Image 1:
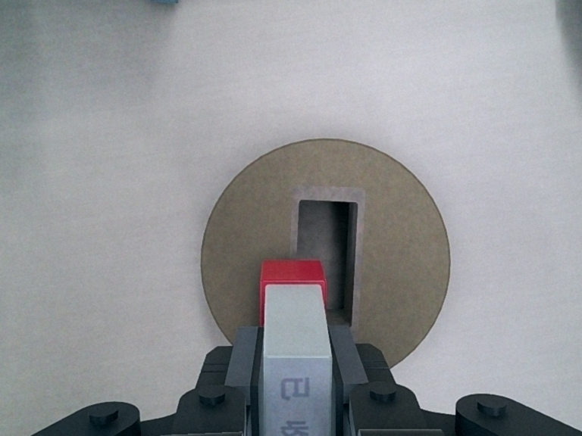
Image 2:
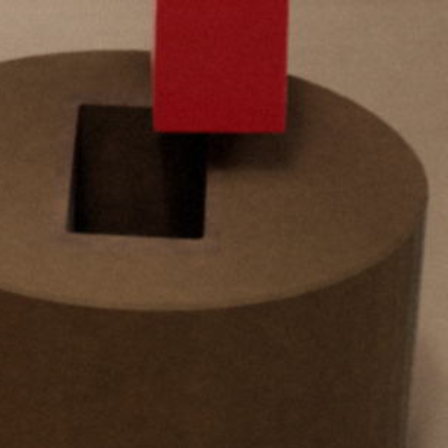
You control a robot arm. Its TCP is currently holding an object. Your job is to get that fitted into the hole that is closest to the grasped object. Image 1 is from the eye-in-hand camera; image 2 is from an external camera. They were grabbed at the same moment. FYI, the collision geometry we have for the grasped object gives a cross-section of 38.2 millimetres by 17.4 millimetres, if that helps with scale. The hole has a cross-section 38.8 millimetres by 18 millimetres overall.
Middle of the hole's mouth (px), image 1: [325, 264]
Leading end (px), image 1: [291, 321]
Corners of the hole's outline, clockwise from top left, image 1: [299, 199], [358, 202], [351, 327], [293, 325]
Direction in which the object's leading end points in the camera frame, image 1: [-0.02, -0.18, 0.98]
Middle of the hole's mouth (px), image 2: [139, 169]
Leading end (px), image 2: [215, 89]
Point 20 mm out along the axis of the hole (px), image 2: [145, 33]
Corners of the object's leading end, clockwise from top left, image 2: [149, 47], [274, 48], [285, 134], [153, 133]
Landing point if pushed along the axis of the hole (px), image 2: [214, 116]
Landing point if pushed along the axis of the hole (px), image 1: [291, 318]
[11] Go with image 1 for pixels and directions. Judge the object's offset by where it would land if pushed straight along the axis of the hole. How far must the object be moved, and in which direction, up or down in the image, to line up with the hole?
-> 16.9 mm up
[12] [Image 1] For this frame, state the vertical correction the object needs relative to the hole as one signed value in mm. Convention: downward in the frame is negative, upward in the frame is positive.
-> +16.9 mm
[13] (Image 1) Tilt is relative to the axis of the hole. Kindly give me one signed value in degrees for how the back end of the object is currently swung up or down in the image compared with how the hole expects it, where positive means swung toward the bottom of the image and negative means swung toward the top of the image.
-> +8°
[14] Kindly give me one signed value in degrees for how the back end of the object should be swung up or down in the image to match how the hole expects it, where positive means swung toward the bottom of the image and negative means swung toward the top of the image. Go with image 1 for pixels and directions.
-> -8°
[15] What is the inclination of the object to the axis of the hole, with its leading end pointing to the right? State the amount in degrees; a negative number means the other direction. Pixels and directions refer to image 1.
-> -1
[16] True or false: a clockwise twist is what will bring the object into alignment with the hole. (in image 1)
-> True
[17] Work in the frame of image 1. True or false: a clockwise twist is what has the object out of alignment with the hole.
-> False
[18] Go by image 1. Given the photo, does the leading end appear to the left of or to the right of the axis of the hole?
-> Left
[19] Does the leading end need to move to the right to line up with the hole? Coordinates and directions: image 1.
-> Yes
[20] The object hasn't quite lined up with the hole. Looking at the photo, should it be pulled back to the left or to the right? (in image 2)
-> It should be pulled back to the left.
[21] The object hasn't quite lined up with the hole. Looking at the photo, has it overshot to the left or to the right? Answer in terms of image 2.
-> It has overshot to the right.
